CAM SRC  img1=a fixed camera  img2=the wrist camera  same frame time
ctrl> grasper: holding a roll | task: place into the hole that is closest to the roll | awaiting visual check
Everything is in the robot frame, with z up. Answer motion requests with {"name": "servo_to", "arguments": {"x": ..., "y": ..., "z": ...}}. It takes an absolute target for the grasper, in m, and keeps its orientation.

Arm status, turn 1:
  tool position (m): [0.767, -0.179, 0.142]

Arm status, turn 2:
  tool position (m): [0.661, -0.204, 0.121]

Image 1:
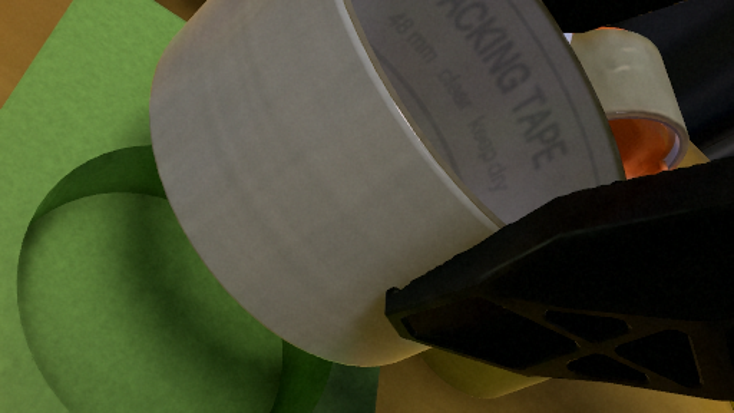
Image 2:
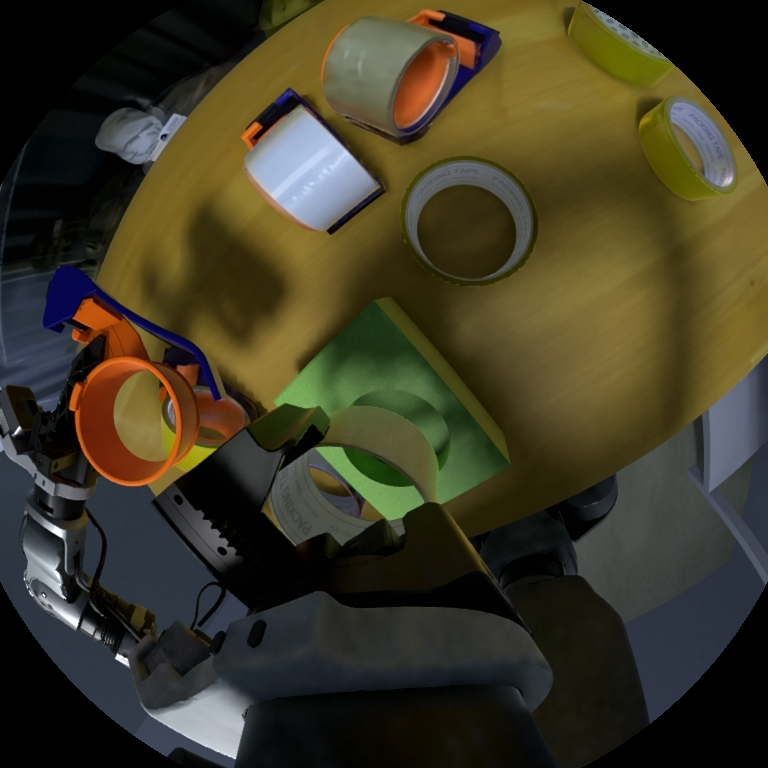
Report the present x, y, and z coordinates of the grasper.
[0.661, -0.204, 0.121]
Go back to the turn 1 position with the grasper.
{"name": "servo_to", "arguments": {"x": 0.767, "y": -0.179, "z": 0.142}}
